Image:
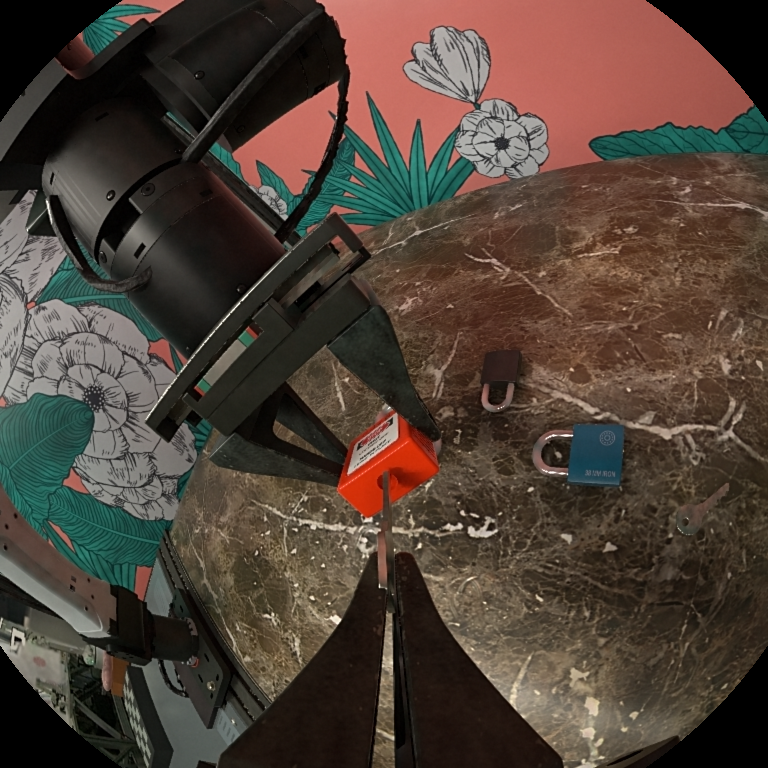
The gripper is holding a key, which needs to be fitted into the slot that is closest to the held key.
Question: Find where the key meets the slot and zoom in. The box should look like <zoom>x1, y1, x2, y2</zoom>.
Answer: <zoom>340, 430, 440, 530</zoom>
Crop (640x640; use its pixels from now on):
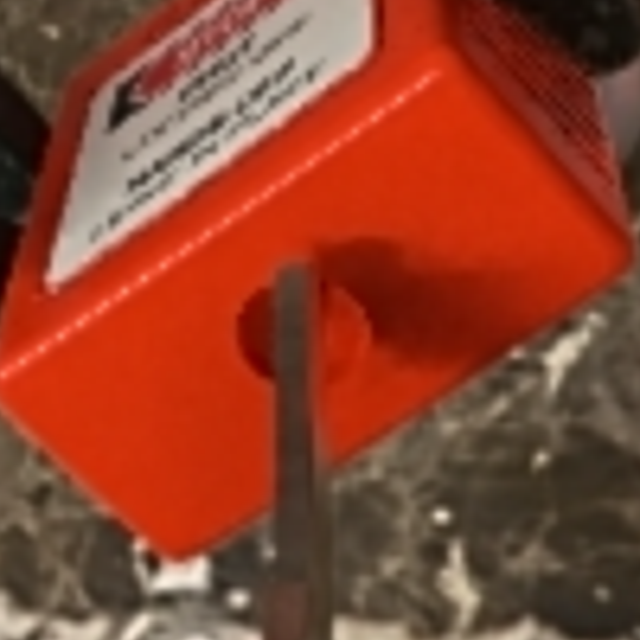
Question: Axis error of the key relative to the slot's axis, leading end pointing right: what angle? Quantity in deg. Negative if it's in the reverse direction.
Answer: -2
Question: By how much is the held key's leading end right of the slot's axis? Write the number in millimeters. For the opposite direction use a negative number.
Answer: -0.2
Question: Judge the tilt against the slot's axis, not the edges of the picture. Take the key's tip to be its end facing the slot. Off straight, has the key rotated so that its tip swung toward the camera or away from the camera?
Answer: Toward the camera
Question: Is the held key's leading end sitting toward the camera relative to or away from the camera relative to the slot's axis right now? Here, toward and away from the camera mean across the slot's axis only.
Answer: Toward
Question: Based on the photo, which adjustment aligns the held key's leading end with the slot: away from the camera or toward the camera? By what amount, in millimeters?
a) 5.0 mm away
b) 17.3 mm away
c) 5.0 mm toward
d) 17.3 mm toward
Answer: a
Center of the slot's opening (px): (302, 334)
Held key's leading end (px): (300, 276)
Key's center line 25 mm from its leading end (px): (304, 588)
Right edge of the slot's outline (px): (370, 336)
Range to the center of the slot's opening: 12.9 cm
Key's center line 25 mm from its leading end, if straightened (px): (291, 529)
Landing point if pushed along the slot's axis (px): (301, 266)
